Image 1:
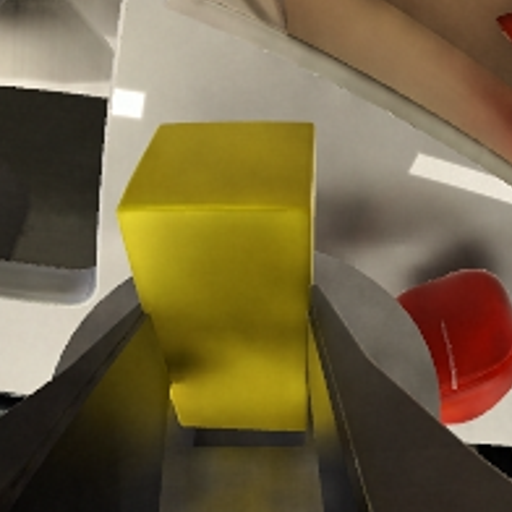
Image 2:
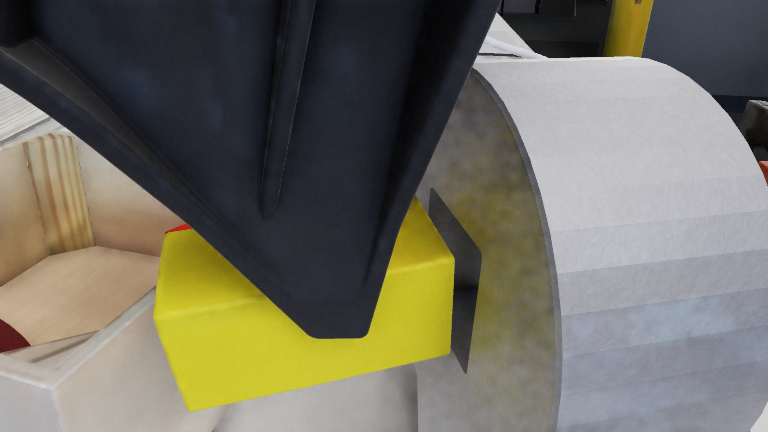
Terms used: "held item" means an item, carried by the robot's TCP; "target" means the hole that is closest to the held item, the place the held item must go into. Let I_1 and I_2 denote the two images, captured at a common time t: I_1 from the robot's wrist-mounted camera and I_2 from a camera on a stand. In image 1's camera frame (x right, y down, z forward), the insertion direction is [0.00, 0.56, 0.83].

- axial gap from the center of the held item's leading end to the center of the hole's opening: 2.6 mm
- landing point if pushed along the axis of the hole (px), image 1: (250, 384)
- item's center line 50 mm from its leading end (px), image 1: (225, 206)
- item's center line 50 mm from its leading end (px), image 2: (220, 312)
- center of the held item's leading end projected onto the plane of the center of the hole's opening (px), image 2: (443, 270)
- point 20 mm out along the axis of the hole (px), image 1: (228, 337)

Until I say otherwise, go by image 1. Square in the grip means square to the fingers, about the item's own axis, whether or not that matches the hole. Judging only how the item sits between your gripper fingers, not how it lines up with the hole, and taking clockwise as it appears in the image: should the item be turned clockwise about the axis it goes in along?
No

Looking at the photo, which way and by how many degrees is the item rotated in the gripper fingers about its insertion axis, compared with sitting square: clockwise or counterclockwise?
clockwise, 5°
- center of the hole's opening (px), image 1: (237, 385)
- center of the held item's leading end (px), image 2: (432, 271)
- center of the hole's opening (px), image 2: (447, 276)
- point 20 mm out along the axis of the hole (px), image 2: (365, 285)

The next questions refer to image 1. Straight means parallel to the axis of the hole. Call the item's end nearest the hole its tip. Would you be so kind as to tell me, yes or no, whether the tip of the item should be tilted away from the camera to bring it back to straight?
Yes

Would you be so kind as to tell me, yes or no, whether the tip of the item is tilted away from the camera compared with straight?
No

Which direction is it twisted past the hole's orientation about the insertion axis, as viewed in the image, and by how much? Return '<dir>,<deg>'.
clockwise,4

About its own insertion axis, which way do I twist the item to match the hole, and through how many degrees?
Counterclockwise, through 4 degrees.
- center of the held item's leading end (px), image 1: (249, 378)
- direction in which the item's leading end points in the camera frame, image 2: [0.97, -0.16, 0.20]
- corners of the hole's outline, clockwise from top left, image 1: (175, 332), (304, 329), (308, 446), (163, 447)
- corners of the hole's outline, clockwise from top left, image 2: (430, 184), (482, 253), (466, 377), (422, 292)
